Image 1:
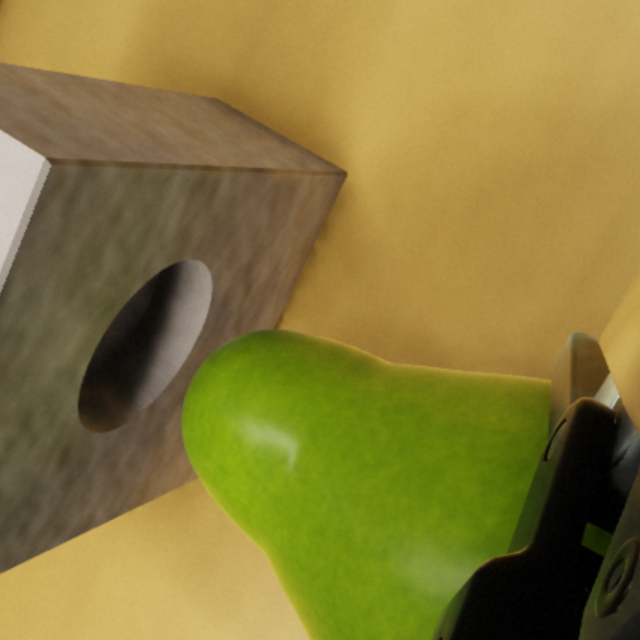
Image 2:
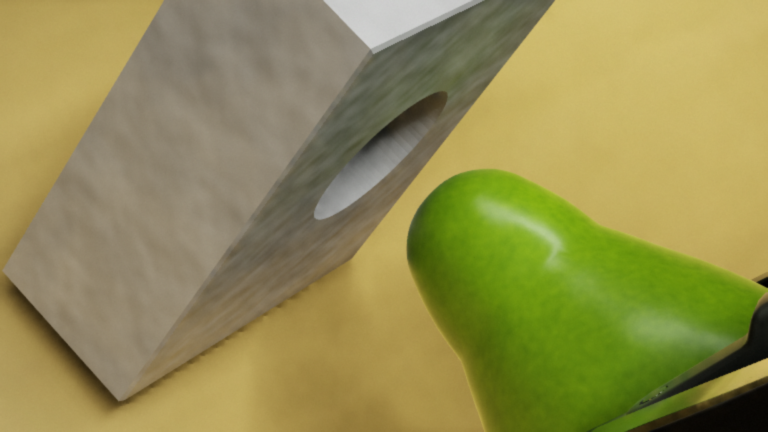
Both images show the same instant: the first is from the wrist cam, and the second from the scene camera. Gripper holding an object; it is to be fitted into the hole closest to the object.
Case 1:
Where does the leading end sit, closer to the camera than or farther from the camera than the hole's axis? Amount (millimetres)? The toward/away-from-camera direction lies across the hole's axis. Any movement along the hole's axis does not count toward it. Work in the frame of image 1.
closer, 1.8 mm
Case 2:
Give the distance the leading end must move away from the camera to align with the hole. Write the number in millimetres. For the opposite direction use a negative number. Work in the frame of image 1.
1.8
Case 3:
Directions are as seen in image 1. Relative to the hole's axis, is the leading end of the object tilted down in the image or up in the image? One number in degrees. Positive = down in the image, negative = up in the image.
0
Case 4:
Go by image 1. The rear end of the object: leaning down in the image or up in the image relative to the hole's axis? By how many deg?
0°
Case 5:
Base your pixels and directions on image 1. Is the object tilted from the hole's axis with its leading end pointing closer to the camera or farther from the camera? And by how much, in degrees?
farther, 1°
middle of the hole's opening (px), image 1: (148, 347)
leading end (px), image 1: (206, 374)
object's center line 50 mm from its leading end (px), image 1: (450, 539)
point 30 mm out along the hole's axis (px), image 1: (284, 438)
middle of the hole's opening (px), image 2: (381, 156)
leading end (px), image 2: (433, 194)
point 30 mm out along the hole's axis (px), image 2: (486, 266)
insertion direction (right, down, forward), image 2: [-0.68, -0.71, 0.18]
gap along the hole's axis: 12.5 mm
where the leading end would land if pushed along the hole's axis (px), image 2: (390, 149)
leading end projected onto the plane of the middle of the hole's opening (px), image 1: (150, 337)
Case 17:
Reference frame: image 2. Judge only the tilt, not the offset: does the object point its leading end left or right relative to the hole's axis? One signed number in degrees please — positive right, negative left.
-1
